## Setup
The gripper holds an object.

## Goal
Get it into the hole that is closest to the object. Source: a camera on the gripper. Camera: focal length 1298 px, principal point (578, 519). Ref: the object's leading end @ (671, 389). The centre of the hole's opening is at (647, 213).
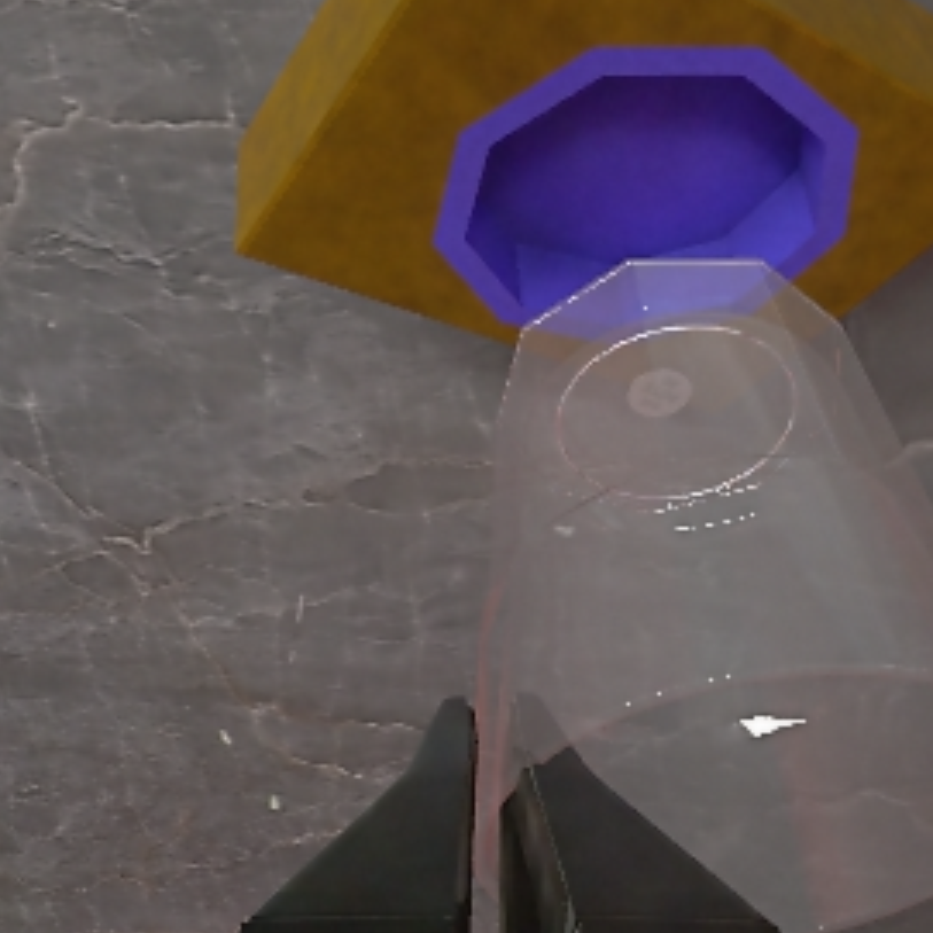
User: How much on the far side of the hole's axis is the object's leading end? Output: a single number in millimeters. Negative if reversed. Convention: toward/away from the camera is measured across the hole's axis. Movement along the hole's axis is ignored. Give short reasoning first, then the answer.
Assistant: Leading end at (671, 389), hole at (647, 213)
Gap along the axis ≈ 39.4 mm
Pushed straight in, it lands at (644, 228)
Its miss has a component of 14.4 px away from the camera
Scale that way ≈ 3.42 px/mm
Offset = 14.4 / 3.42 = 4.2 mm
=> 4.2

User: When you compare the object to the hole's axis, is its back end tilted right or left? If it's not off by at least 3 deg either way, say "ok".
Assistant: ok

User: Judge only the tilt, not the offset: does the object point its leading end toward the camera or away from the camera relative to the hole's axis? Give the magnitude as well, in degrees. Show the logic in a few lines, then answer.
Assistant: If it were straight, the object would be seen about 56° from end-on
It's seen about 45° from end-on
Its back end leans 56 - 45 = 11° toward the camera, so its leading end points away from the camera
=> Away, 11 deg

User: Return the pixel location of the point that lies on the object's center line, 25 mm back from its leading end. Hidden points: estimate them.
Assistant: (691, 489)

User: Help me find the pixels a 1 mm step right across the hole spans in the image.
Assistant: 5.1

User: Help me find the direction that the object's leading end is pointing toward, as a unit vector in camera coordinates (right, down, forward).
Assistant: [-0.10, -0.76, 0.65]

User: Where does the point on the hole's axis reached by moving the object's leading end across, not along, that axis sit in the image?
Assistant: (675, 375)

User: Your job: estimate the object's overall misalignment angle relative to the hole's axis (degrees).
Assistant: 11 deg
